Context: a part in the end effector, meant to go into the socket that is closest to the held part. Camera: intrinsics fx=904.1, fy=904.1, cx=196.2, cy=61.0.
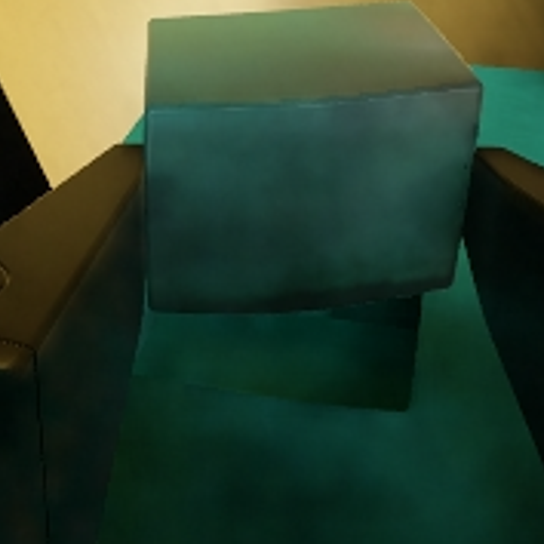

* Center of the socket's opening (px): (266, 301)
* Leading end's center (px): (286, 241)
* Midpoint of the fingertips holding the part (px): (289, 185)
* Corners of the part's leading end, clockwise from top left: (146, 188), (390, 177), (459, 307), (151, 325)
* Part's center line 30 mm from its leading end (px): (292, 45)
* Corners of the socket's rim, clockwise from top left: (162, 215), (426, 249), (413, 423), (78, 363)
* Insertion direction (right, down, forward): [0.03, 0.92, 0.39]
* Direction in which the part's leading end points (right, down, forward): [0.01, 0.92, 0.39]
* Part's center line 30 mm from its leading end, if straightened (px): (288, 46)
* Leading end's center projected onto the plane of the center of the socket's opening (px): (285, 324)

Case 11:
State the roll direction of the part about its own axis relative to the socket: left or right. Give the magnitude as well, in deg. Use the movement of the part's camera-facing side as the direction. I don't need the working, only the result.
Right, 20 degrees

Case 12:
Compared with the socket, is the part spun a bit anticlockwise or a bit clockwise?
anticlockwise

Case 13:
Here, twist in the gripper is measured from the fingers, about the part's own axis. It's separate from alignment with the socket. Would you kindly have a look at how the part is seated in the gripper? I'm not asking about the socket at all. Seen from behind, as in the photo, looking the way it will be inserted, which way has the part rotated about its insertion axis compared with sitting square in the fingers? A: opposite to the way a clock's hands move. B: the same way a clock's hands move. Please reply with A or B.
A

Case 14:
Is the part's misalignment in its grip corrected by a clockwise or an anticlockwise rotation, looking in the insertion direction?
Clockwise

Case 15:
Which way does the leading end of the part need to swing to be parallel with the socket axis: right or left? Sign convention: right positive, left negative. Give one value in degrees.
+1

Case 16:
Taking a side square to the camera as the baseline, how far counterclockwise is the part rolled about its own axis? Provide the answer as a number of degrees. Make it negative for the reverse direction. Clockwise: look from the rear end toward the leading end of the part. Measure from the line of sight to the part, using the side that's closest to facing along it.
+10

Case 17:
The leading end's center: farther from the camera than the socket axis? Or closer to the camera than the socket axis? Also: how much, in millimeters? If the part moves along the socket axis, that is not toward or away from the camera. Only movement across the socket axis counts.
Closer, 5.0 mm

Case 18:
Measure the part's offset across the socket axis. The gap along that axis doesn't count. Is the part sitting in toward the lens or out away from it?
in
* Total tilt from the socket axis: 1 degree
